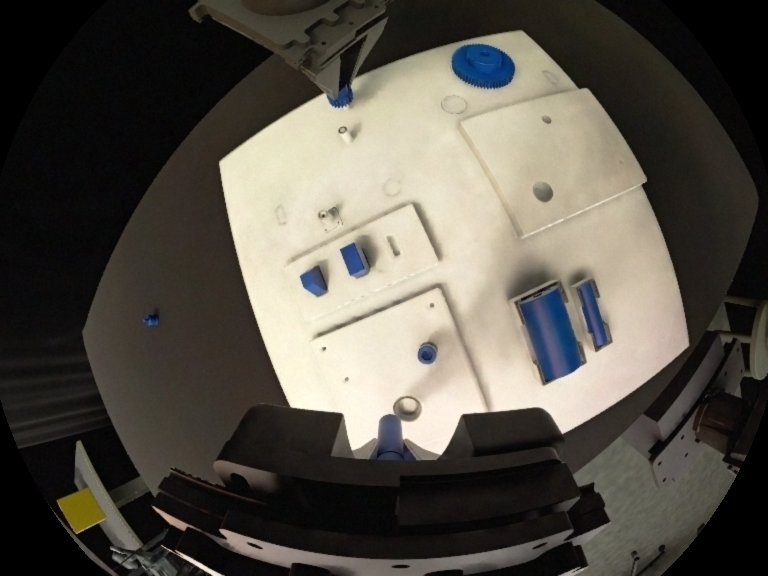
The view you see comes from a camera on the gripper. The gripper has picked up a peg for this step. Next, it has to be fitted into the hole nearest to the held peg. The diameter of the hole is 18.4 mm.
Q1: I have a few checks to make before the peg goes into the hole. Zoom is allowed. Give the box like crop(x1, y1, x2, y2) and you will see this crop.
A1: crop(340, 370, 440, 470)
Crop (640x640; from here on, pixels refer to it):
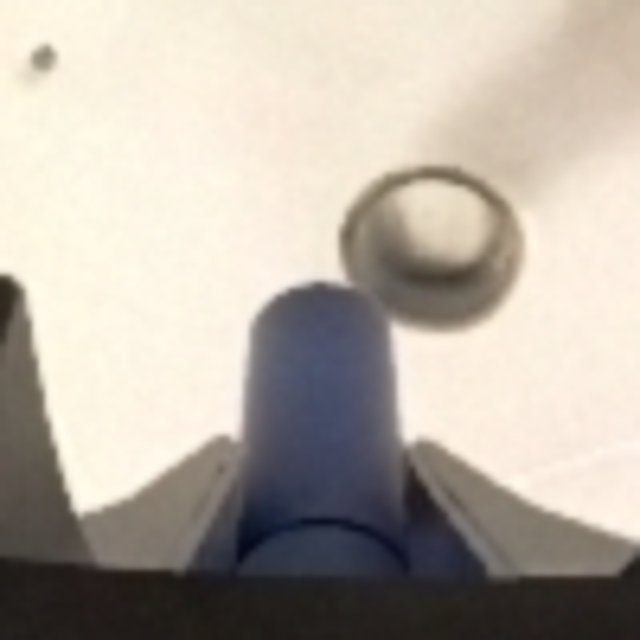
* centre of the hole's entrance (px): (433, 252)
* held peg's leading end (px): (320, 344)
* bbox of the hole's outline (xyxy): [356, 181, 510, 320]
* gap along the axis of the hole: 23.9 mm
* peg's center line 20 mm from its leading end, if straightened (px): (284, 429)
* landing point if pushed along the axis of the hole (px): (354, 259)

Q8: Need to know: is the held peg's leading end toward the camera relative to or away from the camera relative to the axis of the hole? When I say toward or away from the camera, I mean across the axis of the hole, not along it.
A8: away

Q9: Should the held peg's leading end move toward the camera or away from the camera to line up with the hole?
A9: toward

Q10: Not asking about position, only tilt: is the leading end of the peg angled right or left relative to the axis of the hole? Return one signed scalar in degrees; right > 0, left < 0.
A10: -10

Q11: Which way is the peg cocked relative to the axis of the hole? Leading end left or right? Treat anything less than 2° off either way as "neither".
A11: left
